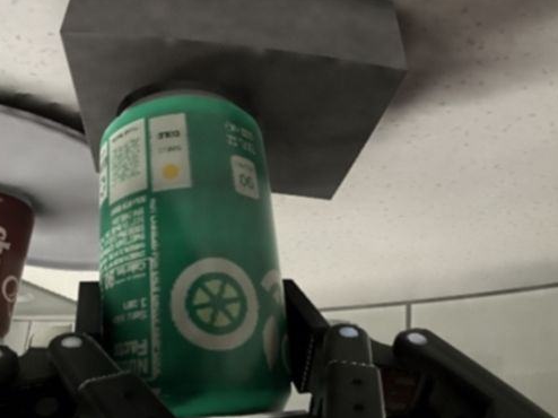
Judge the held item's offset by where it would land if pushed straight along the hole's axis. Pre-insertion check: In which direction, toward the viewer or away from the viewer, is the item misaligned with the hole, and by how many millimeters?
Toward the viewer, 12.7 mm

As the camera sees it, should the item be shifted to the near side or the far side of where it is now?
the far side

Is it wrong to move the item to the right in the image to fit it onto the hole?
No

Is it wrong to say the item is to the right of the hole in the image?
Yes

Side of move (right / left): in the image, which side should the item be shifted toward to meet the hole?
Right

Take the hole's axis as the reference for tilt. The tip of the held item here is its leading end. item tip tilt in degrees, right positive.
-10

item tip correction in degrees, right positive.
10
